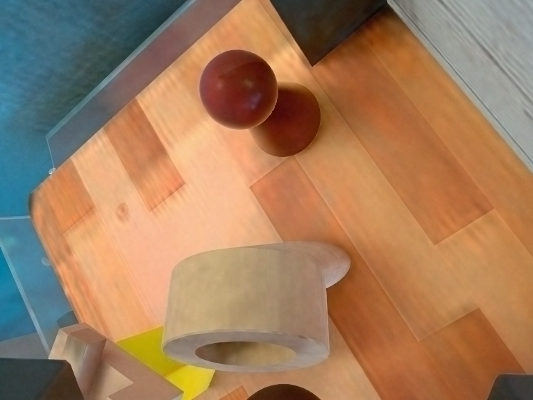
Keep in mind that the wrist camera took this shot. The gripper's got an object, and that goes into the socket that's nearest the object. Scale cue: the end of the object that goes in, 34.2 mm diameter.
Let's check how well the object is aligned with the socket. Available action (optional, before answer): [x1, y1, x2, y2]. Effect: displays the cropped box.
[140, 110, 430, 400]
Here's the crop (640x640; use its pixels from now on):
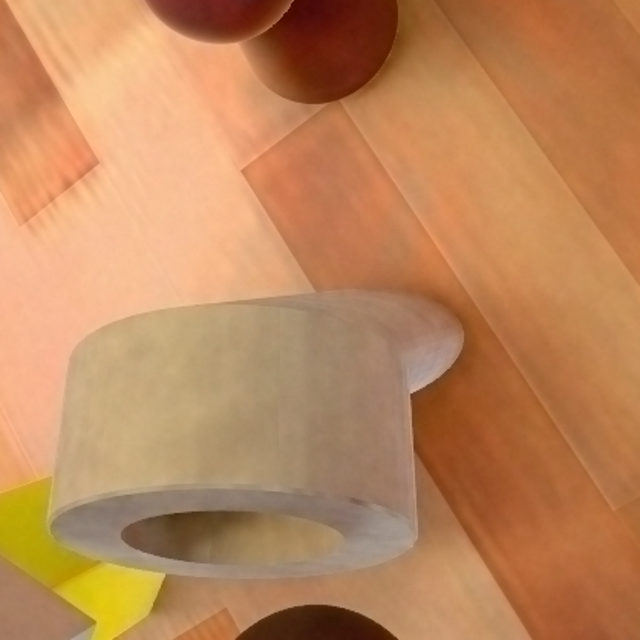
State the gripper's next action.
Swing the object's back end 5° right, pivoting on its leading end. Move the object 15.1 mm left and 5.1 mm away from the camera. Then slide it straight in.
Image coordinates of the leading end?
(326, 607)
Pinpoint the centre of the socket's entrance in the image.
(232, 540)
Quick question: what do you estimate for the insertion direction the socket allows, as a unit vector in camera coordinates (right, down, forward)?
[0.02, -0.85, 0.53]
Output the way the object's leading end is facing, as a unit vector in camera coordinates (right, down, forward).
[0.10, -0.84, 0.54]
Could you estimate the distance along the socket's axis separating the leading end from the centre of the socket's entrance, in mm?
11.0 mm
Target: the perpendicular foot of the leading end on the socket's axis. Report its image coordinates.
(230, 611)
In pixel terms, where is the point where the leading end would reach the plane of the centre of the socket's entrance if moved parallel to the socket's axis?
(325, 534)
